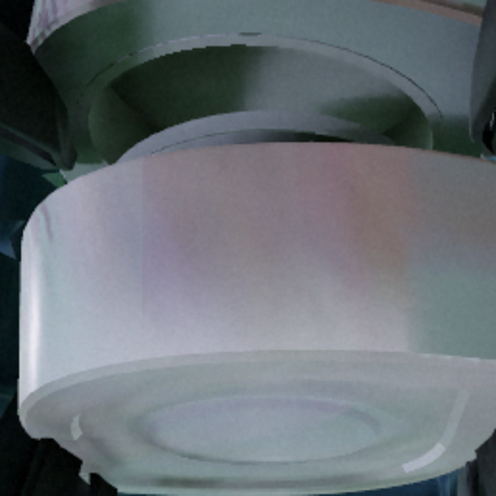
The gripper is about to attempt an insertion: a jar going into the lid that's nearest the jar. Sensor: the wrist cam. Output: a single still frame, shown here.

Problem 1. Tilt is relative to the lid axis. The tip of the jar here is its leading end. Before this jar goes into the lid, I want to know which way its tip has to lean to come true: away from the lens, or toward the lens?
Toward the lens

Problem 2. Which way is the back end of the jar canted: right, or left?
It's canted right.

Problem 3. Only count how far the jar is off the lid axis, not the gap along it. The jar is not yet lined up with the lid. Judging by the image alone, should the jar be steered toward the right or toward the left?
Toward the left

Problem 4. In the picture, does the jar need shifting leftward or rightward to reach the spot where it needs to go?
It needs shifting leftward.

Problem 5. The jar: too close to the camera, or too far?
Too far

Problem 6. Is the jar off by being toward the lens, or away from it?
Away from the lens, 2.4 mm.

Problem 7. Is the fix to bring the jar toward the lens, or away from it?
Toward the lens, 2.4 mm.
